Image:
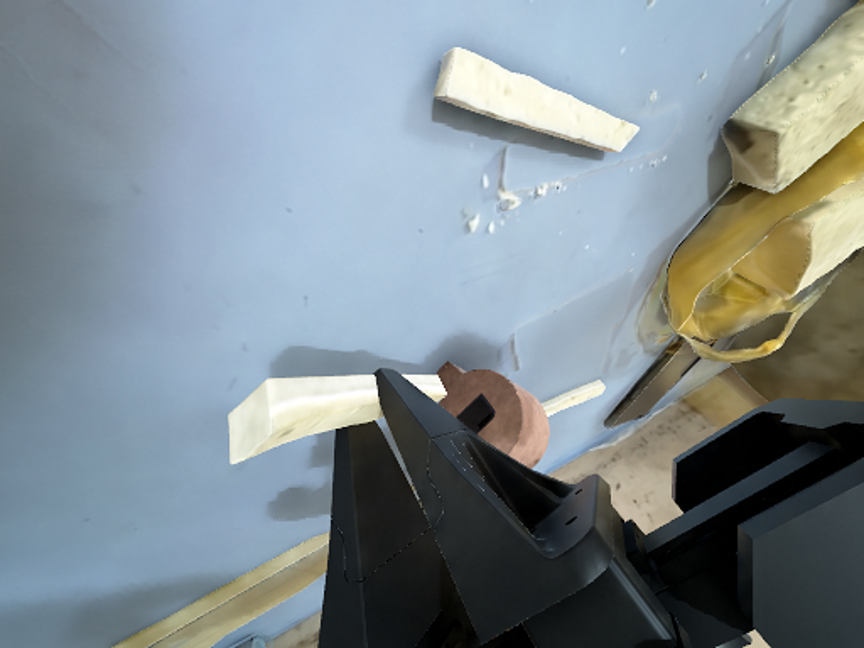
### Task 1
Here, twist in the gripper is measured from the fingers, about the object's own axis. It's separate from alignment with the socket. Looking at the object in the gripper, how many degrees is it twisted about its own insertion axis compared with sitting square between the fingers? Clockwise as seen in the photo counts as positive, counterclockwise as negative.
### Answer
7°
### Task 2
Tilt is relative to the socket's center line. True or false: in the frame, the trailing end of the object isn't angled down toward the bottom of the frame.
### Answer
False
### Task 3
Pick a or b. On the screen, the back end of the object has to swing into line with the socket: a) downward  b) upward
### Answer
b
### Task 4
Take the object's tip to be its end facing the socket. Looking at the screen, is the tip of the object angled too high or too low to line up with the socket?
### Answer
Too high
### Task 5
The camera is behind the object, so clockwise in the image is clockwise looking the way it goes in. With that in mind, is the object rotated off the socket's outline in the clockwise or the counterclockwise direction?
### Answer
It's rotated off in the clockwise direction.
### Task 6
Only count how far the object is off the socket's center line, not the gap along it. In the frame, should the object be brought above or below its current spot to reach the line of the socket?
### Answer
Below
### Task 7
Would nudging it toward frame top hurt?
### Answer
Yes
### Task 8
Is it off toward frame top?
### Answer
Yes
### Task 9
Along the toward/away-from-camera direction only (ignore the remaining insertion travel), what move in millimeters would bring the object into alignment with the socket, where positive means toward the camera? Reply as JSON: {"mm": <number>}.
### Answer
{"mm": 6.5}
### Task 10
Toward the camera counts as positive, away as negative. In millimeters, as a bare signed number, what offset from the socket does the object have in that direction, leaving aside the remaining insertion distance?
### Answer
-6.5
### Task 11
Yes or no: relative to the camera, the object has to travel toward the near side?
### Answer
Yes
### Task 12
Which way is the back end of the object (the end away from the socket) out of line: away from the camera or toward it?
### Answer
Toward it
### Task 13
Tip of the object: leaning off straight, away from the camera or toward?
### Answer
Away
